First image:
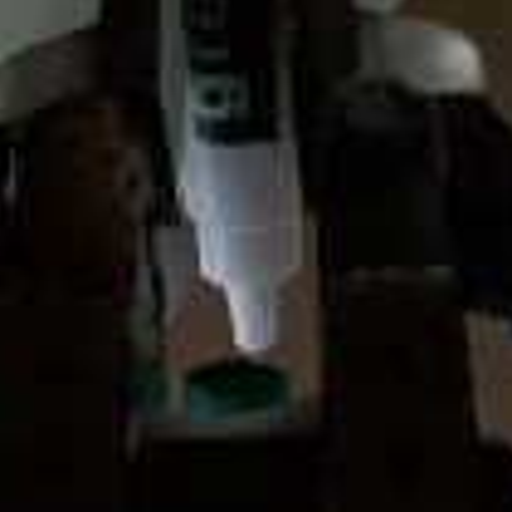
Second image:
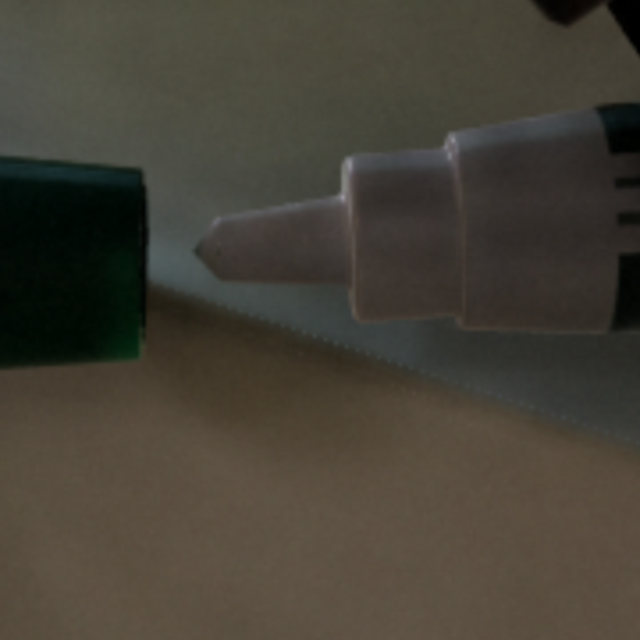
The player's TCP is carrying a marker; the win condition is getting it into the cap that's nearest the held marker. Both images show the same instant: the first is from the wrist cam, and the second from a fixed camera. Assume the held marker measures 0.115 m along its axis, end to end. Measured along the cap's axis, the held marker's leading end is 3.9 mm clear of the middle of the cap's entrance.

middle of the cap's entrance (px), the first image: x=235, y=377
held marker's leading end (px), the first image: x=256, y=356
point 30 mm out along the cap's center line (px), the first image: x=239, y=156
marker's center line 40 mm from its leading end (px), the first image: x=239, y=56
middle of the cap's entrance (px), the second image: x=143, y=264
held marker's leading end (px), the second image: x=192, y=251
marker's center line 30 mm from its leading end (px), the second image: x=583, y=222
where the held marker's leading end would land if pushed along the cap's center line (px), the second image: x=141, y=251
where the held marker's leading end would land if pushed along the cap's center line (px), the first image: x=255, y=384
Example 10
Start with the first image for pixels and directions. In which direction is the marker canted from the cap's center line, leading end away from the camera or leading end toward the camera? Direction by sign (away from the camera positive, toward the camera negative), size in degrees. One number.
4
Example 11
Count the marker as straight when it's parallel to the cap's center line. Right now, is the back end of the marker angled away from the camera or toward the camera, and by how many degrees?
Toward the camera, 4 degrees
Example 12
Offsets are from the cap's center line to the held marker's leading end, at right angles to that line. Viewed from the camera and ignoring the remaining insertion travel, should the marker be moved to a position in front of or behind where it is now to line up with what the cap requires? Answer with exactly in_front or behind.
behind
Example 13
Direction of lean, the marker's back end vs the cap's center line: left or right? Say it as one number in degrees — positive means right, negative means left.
-4
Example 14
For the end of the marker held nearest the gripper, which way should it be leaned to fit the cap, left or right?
right
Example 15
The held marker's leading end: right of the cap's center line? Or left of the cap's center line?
right
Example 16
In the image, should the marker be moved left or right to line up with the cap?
Left
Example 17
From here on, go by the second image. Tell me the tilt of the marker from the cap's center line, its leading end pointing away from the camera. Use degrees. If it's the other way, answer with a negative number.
-2
